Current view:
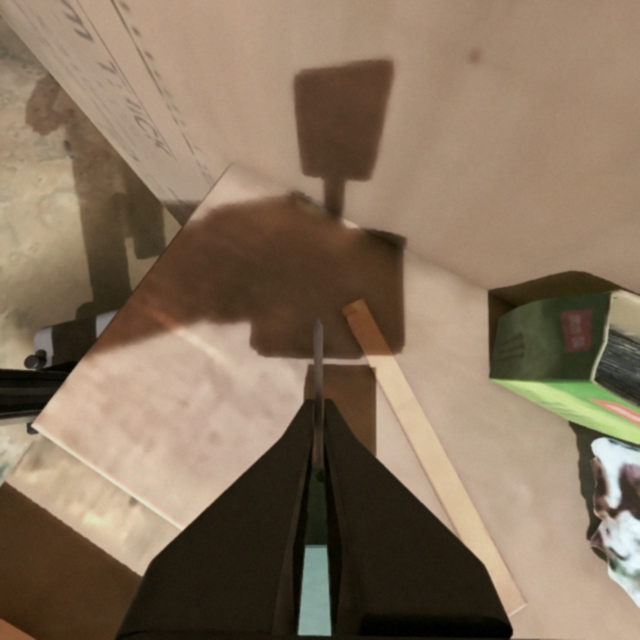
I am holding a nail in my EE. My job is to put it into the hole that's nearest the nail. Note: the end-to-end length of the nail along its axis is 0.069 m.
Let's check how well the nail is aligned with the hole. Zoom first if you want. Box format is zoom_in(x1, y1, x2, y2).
zoom_in(240, 380, 390, 530)
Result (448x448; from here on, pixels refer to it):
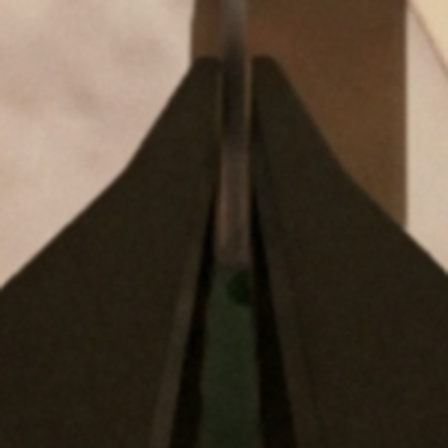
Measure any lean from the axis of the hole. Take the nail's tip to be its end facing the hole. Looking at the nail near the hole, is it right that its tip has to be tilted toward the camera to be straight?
Yes
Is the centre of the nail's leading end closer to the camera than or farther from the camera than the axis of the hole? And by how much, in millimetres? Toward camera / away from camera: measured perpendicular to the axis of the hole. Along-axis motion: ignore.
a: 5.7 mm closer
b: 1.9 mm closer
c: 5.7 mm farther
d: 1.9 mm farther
a
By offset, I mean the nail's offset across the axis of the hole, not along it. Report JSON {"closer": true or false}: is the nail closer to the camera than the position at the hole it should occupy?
{"closer": true}
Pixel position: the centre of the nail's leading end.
(233, 250)
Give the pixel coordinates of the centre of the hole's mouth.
(250, 288)
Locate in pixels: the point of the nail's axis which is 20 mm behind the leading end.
(233, 142)
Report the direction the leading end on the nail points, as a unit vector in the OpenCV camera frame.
[0.00, 0.94, 0.35]
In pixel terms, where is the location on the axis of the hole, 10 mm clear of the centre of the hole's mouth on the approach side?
(251, 233)
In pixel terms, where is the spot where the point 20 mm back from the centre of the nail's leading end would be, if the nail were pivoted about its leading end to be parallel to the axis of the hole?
(235, 129)
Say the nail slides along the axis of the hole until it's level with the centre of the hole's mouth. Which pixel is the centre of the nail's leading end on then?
(232, 316)
